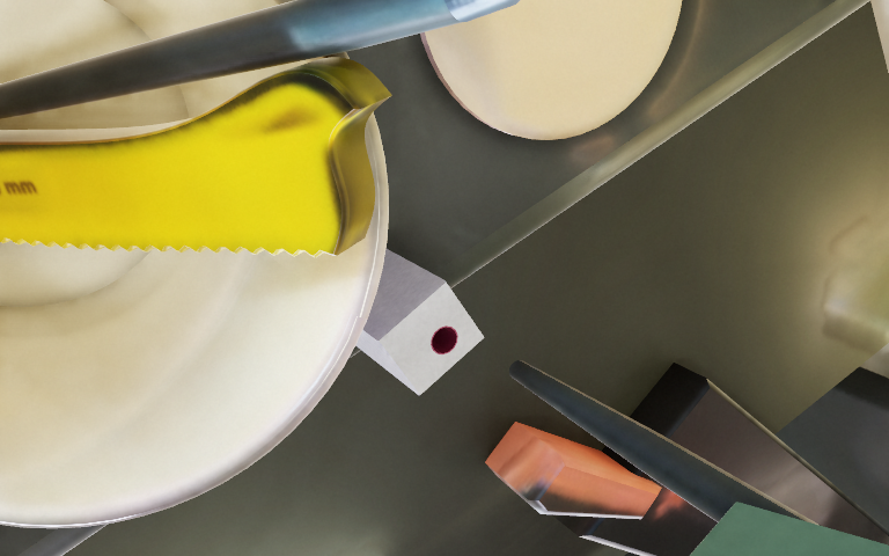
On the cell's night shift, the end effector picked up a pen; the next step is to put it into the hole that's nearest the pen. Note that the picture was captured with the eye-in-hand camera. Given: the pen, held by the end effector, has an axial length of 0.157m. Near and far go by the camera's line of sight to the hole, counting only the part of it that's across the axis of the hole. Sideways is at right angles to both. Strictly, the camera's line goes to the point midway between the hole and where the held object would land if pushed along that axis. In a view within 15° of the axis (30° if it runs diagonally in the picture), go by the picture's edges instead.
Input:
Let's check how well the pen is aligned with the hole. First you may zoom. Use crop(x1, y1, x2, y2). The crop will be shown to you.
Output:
crop(400, 220, 650, 470)
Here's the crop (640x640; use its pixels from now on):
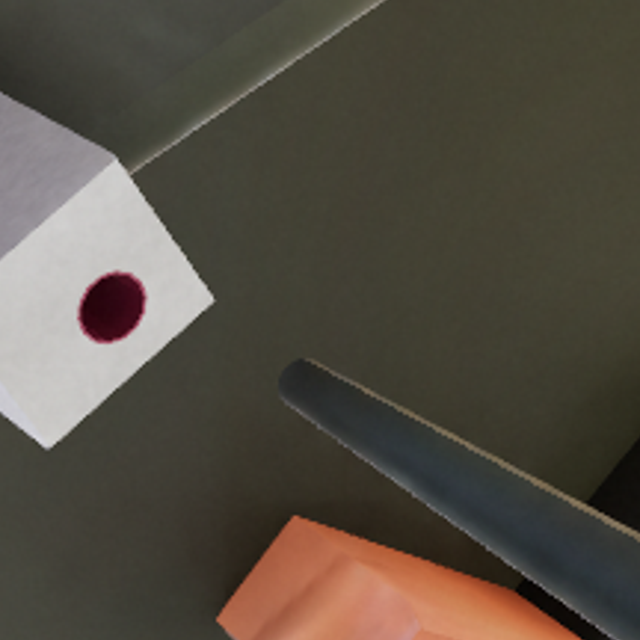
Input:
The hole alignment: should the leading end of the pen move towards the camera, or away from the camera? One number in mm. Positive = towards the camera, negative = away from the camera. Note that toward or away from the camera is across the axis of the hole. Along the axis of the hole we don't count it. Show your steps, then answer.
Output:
Leading end at (294, 378), hole at (112, 307)
Gap along the axis ≈ 23.6 mm
Pushed straight in, it lands at (156, 292)
Its miss has a component of 28.8 px away from the camera
Scale that way ≈ 9.73 px/mm
Offset = 28.8 / 9.73 = 3.0 mm
Answer: 3.0
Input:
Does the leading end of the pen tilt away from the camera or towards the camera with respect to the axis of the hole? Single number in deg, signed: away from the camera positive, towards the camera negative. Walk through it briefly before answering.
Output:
If it were straight, the pen would be seen about 37° from end-on
It's seen about 33° from end-on
Its rear end leans 37 - 33 = 4° towards the camera, so its leading end points away from the camera
Answer: 4
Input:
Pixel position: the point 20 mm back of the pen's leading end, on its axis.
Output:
(422, 458)
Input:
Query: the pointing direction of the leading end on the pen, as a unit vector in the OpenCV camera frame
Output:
[-0.40, -0.21, 0.89]
